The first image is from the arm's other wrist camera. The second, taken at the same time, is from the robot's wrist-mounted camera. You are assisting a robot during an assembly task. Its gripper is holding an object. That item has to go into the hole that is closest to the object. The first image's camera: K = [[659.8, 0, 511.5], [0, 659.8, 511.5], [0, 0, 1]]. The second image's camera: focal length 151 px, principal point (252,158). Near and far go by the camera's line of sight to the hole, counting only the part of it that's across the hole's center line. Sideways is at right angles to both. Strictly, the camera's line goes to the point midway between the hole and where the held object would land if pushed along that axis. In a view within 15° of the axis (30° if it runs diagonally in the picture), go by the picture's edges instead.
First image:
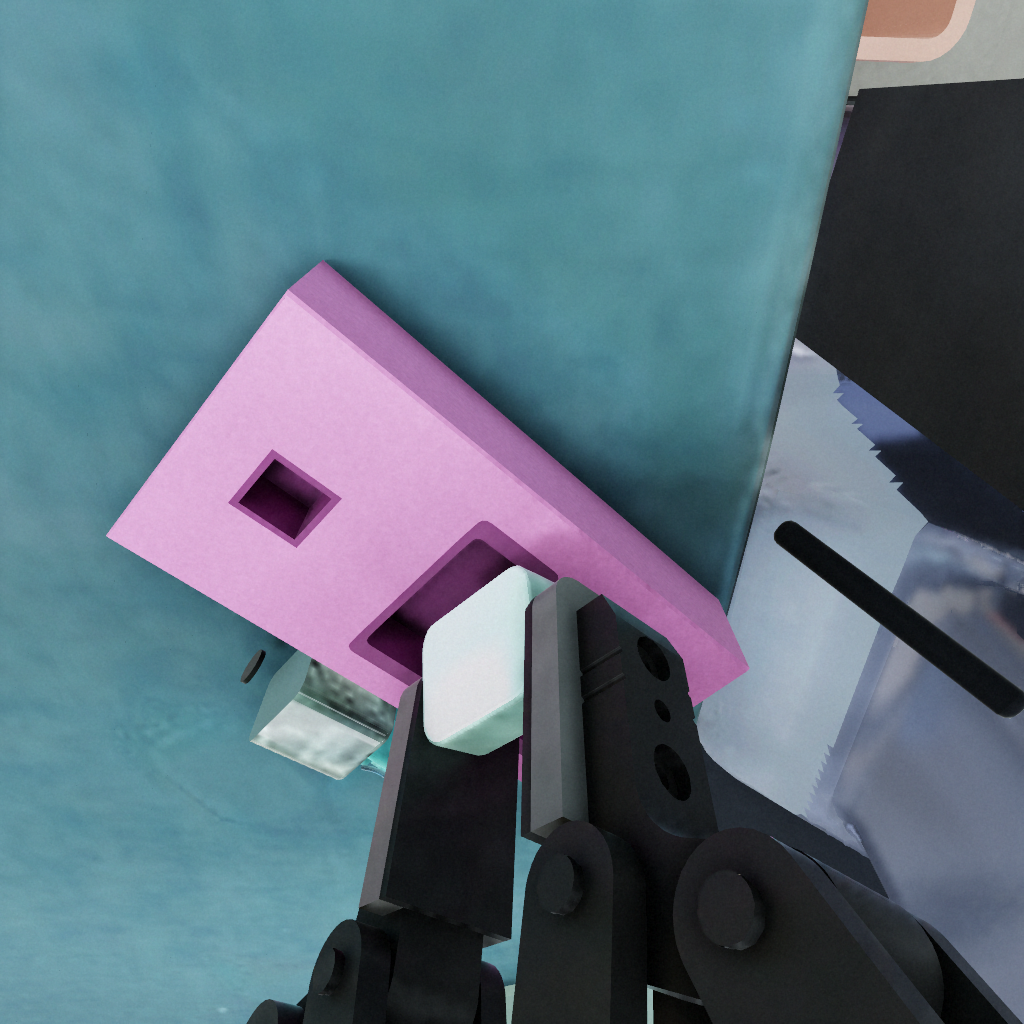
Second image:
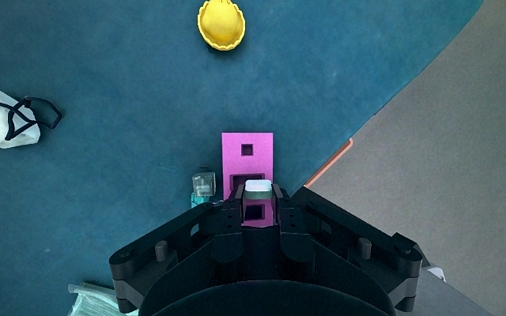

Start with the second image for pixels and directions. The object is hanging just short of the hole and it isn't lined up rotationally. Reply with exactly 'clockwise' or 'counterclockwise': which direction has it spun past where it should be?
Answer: counterclockwise
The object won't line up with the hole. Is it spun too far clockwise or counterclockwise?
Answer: It's spun 2° too far counterclockwise.
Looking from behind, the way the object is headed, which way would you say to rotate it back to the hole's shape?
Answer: Clockwise.
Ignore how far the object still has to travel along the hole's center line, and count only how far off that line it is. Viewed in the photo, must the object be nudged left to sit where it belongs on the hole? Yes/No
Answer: Yes
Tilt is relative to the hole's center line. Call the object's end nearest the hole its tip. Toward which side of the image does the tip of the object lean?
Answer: Right
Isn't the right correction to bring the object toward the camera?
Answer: Yes
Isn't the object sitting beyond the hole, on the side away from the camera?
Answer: Yes
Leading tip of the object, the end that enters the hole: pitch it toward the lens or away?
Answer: Away
